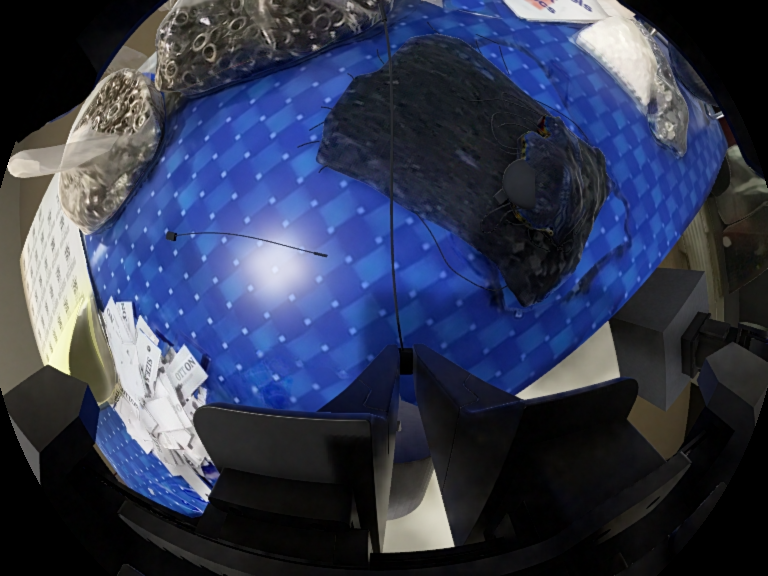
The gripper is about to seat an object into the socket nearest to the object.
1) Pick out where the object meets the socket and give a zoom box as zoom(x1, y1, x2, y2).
zoom(300, 260, 490, 450)
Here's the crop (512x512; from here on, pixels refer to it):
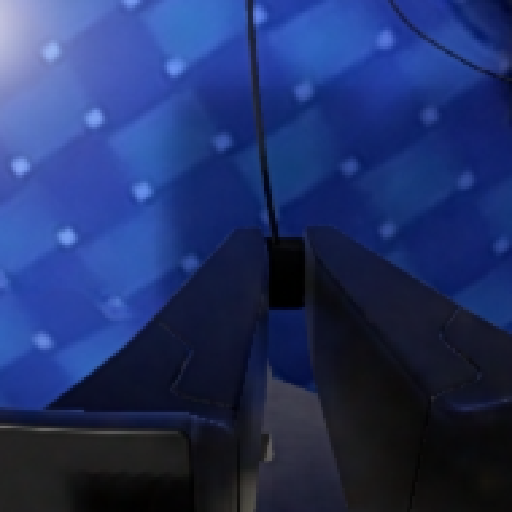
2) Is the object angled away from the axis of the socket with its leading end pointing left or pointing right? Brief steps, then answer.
Leading end at (282, 304)
30 mm back along its center line: (285, 119)
If it were straight, that would be at (317, 109)
The difference has a component of 30.0 px left
At about 7.3 px/mm, that's 30.0 / 7.3 = 4.1 mm
Its back end leans asin(4.1 / 30) = 8° that way, so its leading end points right
Answer: right
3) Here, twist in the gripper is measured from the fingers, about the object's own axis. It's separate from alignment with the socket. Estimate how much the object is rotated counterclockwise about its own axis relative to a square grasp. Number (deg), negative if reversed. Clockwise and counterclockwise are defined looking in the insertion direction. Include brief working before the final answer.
Across its leading end, its midline runs from (258, 303) to (305, 304)
Square in the fingers, that would run from (258, 305) to (305, 303)
So it's rolled about 5° clockwise
Answer: -5
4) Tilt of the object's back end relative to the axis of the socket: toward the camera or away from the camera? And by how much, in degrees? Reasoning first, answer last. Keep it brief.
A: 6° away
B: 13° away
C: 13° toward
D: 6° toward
If it were straight, the object would be seen about 67° from end-on
It's seen about 54° from end-on
Its back end leans 67 - 54 = 13° toward the camera, so its leading end points away from the camera
Answer: C
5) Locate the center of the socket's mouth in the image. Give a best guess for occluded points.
(233, 443)
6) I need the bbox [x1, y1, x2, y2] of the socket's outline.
[193, 426, 273, 461]
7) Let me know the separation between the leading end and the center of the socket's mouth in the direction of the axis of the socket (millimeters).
26.2 mm
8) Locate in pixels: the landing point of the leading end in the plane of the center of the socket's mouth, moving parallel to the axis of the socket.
(253, 445)
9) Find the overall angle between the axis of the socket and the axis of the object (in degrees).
16°
